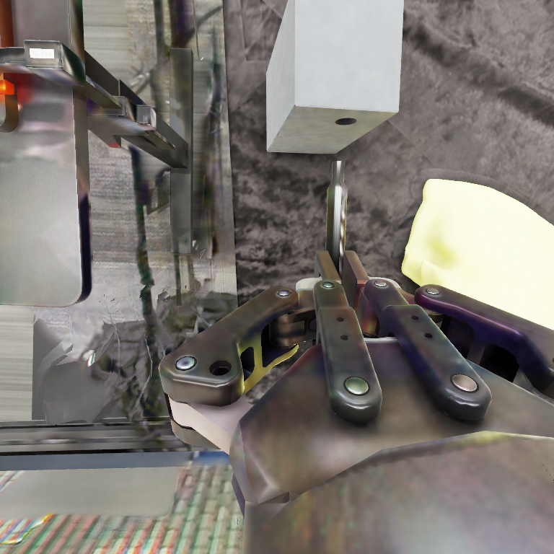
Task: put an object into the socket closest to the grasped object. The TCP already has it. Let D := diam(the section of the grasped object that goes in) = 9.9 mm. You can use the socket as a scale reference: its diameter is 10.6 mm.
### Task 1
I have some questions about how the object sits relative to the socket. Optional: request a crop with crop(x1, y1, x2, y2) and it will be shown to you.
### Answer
crop(270, 90, 430, 250)
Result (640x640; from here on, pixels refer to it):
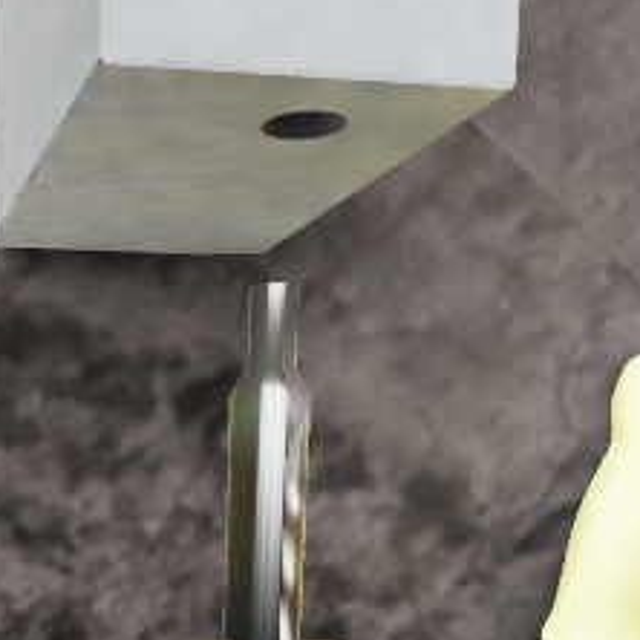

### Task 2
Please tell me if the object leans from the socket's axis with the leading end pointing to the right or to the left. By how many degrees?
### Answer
Right, 1°

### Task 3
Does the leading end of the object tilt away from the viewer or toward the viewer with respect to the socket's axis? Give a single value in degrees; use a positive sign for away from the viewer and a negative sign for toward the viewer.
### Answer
-4

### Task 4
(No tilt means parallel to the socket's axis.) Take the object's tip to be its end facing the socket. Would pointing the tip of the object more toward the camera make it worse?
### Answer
Yes

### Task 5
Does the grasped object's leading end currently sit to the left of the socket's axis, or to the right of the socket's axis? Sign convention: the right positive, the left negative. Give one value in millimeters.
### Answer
-3

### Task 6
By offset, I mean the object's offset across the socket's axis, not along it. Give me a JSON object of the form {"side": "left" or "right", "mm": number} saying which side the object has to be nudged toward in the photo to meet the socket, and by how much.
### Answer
{"side": "right", "mm": 3}

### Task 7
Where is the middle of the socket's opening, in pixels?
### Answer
(303, 125)

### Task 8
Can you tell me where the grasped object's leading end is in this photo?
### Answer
(274, 286)

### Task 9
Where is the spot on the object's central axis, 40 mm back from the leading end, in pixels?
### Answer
(261, 607)

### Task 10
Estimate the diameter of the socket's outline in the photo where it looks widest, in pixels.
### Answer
88 px

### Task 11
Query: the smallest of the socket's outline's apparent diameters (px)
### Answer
28 px

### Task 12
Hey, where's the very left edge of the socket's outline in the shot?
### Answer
(259, 128)

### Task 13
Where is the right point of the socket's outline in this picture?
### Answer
(348, 122)

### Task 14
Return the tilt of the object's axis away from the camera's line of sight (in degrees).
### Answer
83°

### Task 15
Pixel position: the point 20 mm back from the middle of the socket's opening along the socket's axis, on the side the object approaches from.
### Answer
(299, 293)

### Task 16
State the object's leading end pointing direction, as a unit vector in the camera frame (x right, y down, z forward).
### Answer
[0.00, -0.98, -0.22]

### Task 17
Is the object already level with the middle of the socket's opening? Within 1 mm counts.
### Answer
No

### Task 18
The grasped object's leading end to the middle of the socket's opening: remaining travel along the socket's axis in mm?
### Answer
19 mm

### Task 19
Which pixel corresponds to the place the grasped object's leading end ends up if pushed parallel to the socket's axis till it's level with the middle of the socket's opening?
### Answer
(277, 120)
